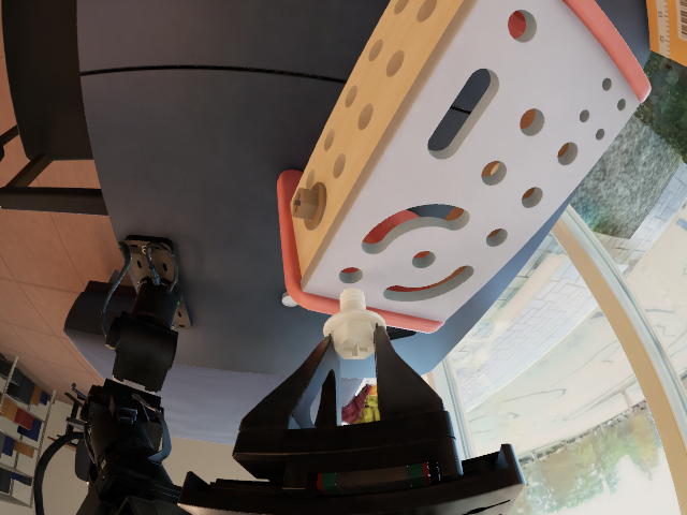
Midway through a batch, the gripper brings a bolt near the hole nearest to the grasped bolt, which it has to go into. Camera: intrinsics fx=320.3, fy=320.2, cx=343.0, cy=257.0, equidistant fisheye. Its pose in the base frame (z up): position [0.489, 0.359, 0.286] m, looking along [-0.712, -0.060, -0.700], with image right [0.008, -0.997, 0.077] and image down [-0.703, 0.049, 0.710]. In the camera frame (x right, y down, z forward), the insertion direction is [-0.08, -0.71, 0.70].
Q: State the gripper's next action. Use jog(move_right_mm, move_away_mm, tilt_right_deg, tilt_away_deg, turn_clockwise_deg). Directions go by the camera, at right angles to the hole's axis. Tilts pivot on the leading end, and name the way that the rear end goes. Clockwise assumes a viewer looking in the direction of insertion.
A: jog(0.3, 4.9, 2, 5, 0)

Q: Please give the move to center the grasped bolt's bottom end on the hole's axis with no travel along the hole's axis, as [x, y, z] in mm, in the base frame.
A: [-4.9, -0.8, 0.0]

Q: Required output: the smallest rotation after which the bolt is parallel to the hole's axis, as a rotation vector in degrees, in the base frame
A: [2, -5, 0]

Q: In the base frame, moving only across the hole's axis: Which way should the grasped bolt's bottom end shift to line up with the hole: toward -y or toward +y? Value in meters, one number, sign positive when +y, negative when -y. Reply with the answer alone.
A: -0.0008

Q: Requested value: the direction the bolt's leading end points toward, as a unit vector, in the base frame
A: [-0.08, -0.04, -1.00]

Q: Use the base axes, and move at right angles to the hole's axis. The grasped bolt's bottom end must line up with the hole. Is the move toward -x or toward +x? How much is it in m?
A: -x, 0.0049 m

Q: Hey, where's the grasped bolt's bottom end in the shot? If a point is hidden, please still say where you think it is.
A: (352, 293)

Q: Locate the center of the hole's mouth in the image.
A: (350, 275)

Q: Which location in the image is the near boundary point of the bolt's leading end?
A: (351, 286)

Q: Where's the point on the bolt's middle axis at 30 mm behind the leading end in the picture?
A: (355, 335)

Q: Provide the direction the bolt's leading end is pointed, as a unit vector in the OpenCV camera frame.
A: [-0.04, -0.65, 0.76]

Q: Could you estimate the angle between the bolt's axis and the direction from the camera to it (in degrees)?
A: 47°

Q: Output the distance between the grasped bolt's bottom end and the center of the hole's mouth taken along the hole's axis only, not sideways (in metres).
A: 0.0182 m

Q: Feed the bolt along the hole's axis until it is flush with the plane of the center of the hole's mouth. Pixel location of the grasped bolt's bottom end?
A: (349, 270)

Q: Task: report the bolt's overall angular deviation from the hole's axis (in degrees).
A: 5°
